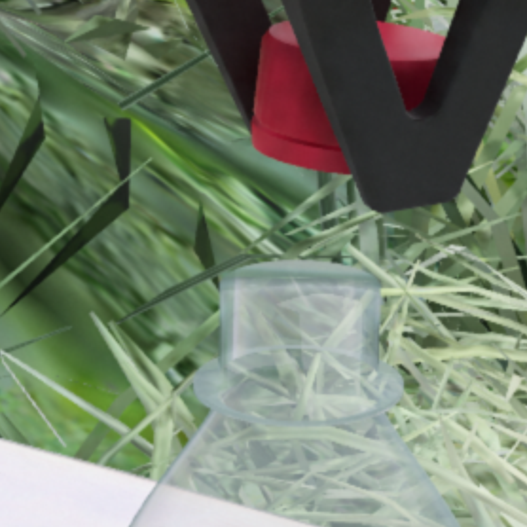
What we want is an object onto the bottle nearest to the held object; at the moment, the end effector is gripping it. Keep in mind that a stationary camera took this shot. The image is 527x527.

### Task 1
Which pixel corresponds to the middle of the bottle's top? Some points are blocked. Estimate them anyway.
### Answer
[300, 285]
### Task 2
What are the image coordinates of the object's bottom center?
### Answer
[353, 150]
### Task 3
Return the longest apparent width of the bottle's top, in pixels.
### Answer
161 px
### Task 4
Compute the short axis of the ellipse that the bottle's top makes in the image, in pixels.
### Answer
52 px
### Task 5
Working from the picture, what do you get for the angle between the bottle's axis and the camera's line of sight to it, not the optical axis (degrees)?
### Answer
71.1°
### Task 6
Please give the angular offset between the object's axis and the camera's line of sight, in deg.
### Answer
76.6°
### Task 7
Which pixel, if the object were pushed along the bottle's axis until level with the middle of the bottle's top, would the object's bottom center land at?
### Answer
[350, 275]
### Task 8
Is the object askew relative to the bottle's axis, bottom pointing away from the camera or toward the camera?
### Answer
toward
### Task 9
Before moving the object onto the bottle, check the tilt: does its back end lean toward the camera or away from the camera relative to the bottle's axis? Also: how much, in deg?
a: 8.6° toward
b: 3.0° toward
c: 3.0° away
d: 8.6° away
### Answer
c
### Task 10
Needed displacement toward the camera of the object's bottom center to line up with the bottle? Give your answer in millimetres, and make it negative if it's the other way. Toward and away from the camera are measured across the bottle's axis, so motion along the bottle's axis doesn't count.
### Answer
+5
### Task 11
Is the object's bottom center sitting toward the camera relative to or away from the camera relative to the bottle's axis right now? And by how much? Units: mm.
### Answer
away, 5 mm
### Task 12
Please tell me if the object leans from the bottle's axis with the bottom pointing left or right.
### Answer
left
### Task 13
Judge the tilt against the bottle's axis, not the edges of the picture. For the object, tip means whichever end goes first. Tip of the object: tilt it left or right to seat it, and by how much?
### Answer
Right by 4.2°
